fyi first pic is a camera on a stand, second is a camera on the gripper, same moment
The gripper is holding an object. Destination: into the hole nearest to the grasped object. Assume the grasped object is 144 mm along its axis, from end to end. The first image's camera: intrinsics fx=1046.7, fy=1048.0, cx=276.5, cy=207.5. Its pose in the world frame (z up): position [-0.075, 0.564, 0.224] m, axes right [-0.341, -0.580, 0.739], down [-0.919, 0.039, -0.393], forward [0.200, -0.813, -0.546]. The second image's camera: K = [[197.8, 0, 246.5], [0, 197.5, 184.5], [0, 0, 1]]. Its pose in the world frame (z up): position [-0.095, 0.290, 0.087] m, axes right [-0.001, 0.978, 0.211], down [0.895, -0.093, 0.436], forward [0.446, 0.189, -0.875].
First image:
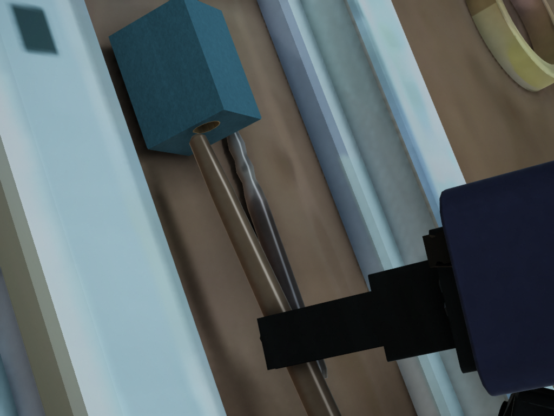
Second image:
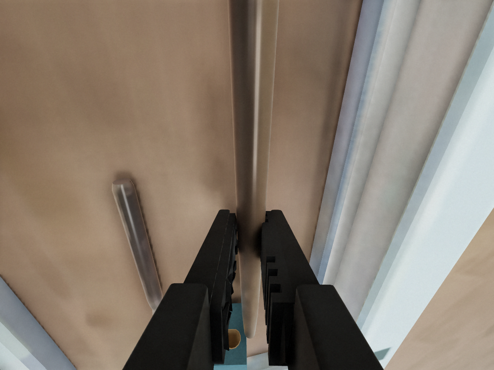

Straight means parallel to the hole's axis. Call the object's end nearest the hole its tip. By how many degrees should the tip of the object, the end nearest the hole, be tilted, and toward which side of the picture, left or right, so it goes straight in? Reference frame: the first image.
5° to the right
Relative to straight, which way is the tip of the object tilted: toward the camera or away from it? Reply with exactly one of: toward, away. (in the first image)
away
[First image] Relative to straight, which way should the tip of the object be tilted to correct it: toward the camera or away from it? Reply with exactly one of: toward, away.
toward
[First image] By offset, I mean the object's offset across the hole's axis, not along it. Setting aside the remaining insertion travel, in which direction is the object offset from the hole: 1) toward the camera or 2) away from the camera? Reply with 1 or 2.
1
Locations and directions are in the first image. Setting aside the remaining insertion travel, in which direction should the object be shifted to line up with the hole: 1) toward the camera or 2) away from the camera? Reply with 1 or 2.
2
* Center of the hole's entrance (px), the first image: (206, 127)
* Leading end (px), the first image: (195, 135)
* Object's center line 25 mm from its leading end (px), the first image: (227, 204)
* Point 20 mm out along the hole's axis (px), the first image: (226, 182)
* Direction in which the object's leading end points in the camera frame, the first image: [-0.42, -0.88, 0.23]
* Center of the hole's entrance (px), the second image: (231, 338)
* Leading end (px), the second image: (249, 333)
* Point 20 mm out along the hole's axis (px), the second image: (230, 315)
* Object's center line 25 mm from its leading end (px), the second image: (249, 308)
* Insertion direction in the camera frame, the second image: [0.00, 0.89, 0.45]
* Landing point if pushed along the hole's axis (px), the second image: (249, 337)
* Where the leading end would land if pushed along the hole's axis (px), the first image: (191, 124)
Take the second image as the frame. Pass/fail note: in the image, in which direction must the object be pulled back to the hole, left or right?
Left
